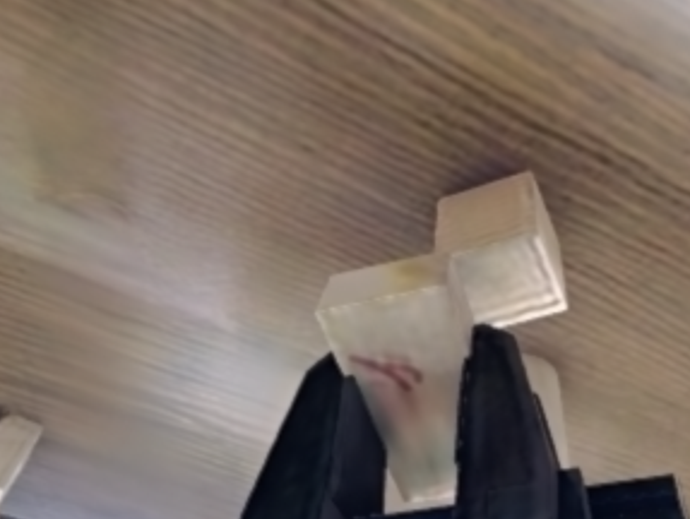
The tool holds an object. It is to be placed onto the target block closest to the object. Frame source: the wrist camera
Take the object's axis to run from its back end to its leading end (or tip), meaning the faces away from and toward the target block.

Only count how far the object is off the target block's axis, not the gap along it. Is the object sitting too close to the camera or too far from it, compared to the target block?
Too far
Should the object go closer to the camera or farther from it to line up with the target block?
Closer
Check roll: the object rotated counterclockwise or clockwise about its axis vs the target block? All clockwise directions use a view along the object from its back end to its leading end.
clockwise
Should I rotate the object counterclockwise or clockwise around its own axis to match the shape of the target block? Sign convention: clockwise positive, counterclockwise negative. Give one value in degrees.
-5
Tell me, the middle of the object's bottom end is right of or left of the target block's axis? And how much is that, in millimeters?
left, 18 mm
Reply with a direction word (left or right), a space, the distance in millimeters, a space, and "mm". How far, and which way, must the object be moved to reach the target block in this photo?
right 18 mm
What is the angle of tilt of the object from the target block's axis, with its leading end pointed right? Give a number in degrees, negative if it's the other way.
+2
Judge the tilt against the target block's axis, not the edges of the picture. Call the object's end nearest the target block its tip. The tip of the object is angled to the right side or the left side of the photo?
It is angled to the right side.
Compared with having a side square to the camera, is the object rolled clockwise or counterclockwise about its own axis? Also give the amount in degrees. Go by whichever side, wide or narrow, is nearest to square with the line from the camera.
counterclockwise, 25°
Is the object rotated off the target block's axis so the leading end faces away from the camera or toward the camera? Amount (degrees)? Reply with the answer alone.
away, 8°
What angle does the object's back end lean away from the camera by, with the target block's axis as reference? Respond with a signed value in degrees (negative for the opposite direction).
-8
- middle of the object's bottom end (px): [428, 362]
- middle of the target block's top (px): [502, 287]
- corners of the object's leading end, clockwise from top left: [330, 274], [450, 247], [516, 440], [411, 457]
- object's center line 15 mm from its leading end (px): [421, 406]
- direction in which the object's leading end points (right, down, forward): [0.07, -0.47, 0.88]
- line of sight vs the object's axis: 40°
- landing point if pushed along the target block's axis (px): [434, 301]
